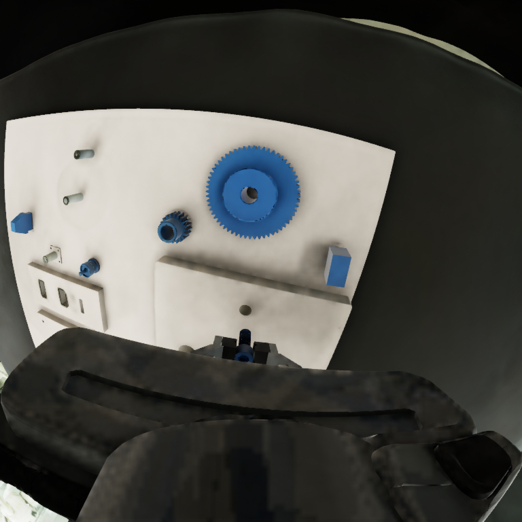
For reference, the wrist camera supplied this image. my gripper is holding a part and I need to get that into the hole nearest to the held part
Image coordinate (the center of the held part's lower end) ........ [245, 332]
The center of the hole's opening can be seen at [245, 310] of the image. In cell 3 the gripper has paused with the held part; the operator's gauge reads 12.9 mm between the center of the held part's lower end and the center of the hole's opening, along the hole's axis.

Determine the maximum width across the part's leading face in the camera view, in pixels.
11
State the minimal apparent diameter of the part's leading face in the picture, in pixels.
9
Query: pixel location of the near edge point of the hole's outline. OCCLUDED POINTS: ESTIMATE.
[246, 305]
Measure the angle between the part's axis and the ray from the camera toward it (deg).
37
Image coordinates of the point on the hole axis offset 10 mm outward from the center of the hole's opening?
[242, 317]
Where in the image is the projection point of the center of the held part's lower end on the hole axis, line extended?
[242, 319]
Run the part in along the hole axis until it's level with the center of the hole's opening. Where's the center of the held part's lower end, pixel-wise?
[248, 323]
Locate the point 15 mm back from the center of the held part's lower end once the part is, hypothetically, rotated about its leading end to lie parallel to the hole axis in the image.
[241, 345]
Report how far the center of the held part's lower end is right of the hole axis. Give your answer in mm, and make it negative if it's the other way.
5.0
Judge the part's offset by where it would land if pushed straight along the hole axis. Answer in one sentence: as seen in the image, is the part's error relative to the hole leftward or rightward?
Its error is rightward.
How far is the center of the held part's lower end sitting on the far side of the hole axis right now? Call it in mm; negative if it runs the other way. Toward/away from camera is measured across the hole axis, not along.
10.1
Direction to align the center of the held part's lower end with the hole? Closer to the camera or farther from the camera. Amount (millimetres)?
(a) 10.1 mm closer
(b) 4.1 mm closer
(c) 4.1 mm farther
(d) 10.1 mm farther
a
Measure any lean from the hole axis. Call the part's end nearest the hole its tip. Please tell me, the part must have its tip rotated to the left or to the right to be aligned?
To the right.
